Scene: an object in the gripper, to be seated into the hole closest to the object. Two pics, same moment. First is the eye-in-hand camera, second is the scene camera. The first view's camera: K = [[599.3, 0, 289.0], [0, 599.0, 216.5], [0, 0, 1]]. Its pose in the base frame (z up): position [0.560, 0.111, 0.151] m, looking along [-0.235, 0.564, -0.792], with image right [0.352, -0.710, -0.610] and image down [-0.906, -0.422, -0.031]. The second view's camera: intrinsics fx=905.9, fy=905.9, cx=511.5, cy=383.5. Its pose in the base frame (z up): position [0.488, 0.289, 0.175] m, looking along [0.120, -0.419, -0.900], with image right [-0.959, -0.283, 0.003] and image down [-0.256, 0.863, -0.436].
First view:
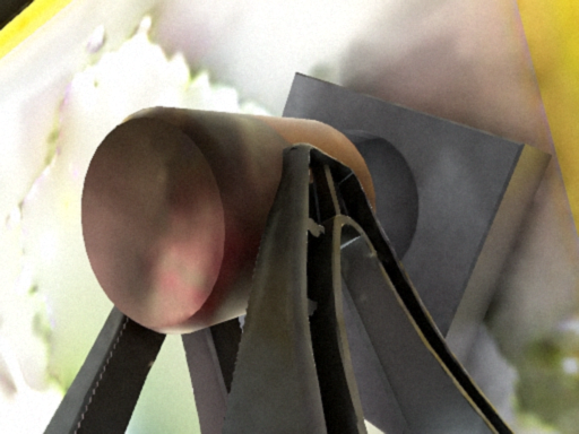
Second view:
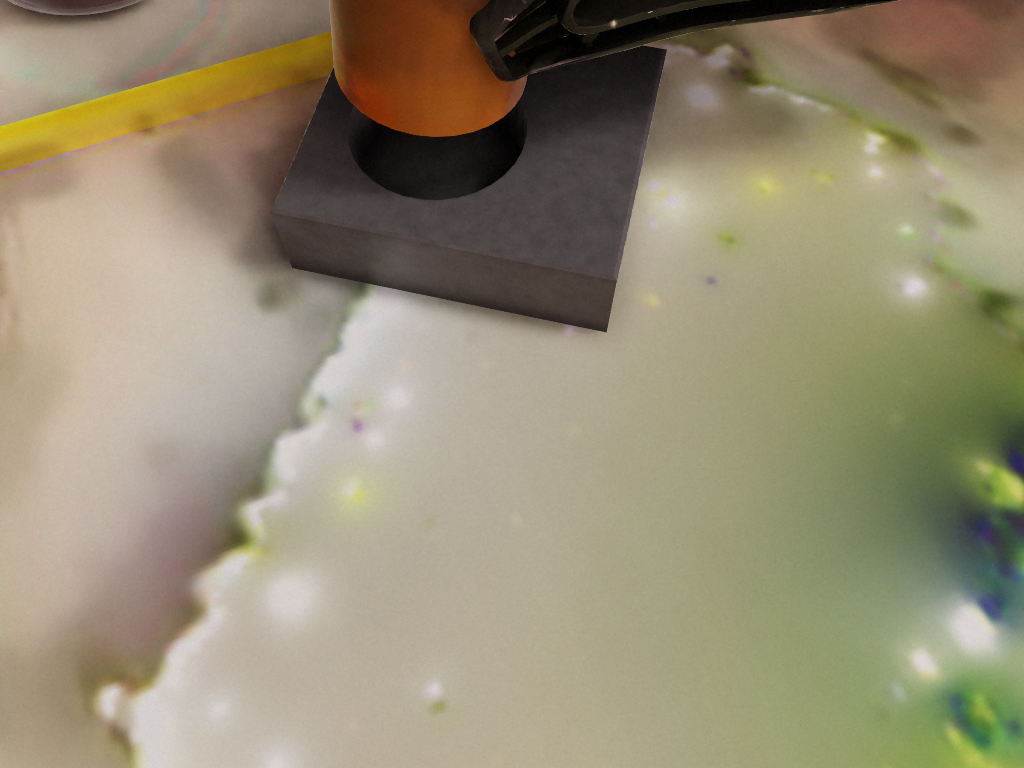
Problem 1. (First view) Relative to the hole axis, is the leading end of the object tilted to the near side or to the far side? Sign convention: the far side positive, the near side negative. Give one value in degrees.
+3
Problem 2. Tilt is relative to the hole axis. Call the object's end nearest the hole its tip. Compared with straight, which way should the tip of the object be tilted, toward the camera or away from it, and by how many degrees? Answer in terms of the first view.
Toward the camera, 3°
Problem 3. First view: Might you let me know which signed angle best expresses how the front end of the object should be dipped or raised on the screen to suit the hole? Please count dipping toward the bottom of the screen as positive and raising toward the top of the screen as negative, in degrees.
+6°
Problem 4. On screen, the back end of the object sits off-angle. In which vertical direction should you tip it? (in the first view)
Up
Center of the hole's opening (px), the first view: [346, 208]
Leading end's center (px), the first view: [299, 205]
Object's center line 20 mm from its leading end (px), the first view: [233, 212]
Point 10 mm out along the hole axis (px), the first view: [320, 206]
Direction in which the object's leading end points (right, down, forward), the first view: [0.58, -0.08, 0.81]
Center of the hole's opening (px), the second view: [437, 127]
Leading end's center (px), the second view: [431, 64]
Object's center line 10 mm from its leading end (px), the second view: [433, 17]
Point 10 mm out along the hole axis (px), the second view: [433, 89]
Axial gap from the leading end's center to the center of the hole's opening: 16.5 mm
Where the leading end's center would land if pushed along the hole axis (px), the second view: [438, 129]
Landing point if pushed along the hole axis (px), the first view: [343, 208]
